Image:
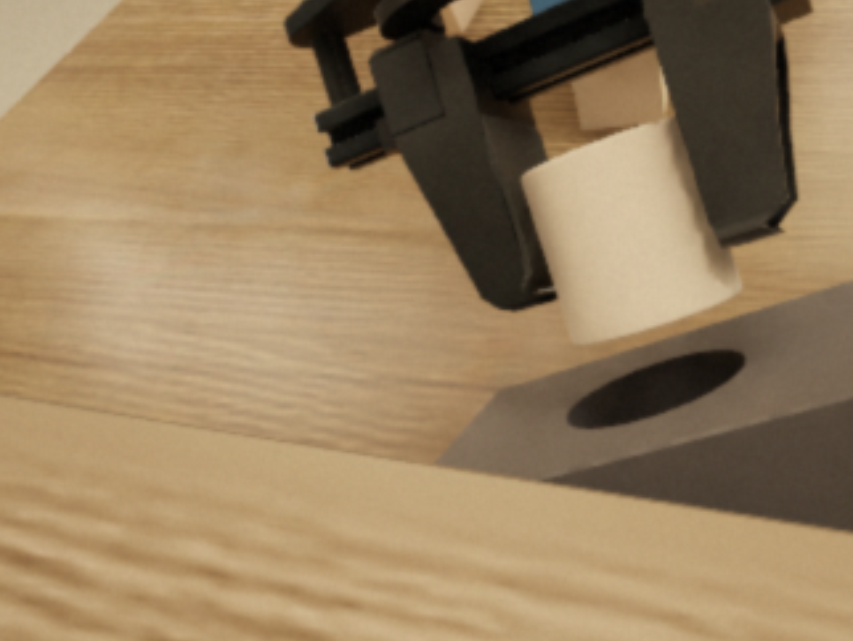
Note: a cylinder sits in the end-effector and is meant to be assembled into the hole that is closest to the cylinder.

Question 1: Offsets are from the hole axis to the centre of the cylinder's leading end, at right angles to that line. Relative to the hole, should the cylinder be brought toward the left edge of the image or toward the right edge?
It should be brought toward the left edge.

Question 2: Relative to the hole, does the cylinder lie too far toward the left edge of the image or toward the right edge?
It lies too far toward the right edge.

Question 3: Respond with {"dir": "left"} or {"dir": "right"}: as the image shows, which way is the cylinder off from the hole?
{"dir": "right"}

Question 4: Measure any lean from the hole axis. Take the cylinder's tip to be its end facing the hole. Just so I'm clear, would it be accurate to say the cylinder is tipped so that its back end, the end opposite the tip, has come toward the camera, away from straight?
No

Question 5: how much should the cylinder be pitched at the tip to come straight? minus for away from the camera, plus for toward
-4.3°

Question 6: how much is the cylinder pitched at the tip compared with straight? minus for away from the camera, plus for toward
+4.3°

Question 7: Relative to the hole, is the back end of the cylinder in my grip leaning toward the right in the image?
Yes
